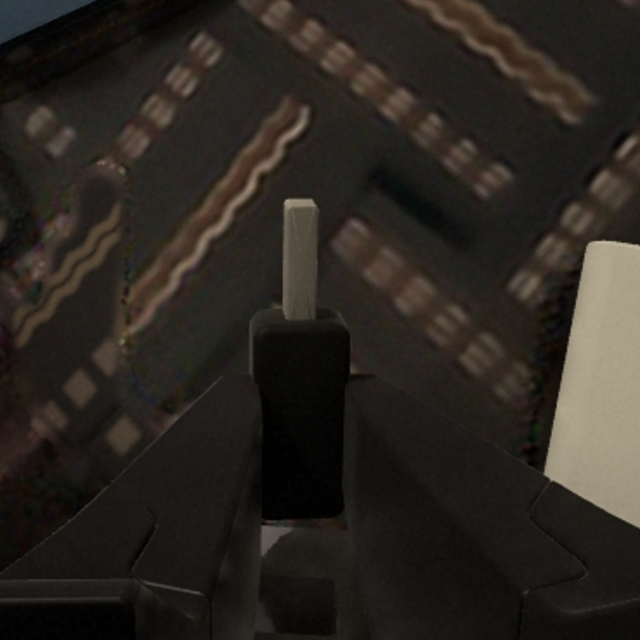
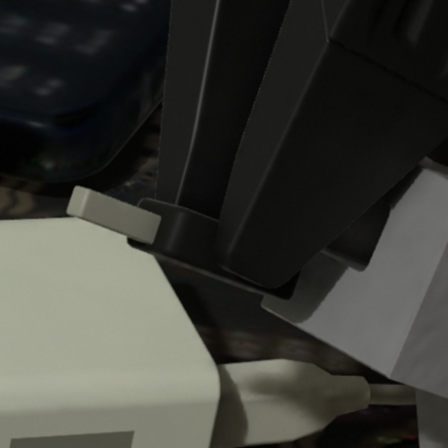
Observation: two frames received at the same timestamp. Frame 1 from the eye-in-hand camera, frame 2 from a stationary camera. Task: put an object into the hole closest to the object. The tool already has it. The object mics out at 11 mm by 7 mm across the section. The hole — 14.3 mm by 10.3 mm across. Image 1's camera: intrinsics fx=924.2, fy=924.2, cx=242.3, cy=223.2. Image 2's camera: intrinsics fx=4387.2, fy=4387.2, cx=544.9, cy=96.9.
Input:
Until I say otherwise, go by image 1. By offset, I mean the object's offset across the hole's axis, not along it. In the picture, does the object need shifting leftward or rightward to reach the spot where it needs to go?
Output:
It needs shifting leftward.
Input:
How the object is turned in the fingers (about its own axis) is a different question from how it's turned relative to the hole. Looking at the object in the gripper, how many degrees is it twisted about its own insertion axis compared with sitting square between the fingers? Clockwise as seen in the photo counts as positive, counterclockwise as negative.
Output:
-2.2°
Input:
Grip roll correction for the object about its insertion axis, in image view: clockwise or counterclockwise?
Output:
clockwise
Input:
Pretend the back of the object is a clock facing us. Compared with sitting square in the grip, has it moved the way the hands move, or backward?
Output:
It has moved backward, 2.2°.
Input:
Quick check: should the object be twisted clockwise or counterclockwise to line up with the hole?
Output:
clockwise
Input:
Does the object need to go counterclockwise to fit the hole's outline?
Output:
No
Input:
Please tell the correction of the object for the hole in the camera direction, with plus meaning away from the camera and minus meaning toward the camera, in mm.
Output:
-9.7 mm
